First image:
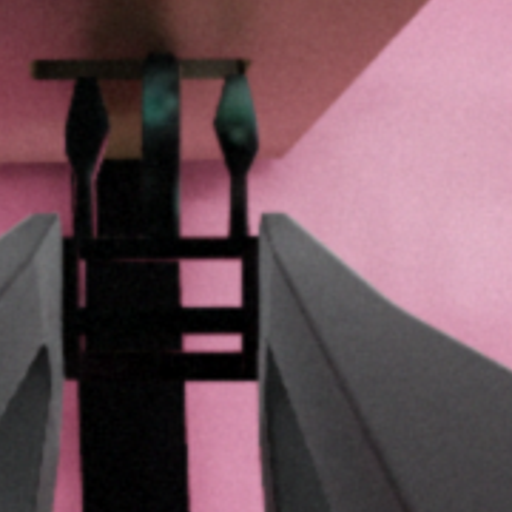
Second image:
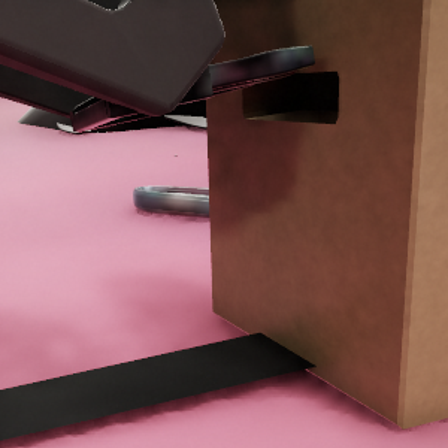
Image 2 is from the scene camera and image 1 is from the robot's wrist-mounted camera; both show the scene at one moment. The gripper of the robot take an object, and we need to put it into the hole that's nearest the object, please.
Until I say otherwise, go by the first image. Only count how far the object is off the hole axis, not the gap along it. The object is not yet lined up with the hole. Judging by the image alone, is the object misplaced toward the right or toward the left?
Toward the right
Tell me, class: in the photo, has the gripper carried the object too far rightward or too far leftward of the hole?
It has carried it too far rightward.
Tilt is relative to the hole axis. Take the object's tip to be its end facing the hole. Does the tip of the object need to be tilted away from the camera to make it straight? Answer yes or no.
yes
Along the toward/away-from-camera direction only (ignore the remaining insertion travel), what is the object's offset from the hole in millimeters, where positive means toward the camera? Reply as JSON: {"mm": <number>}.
{"mm": 5.2}
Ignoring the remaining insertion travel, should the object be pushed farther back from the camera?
Yes.
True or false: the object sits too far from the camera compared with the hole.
False
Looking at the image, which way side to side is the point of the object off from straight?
Right
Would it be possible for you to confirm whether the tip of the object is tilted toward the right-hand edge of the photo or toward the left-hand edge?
It is tilted toward the right-hand edge.
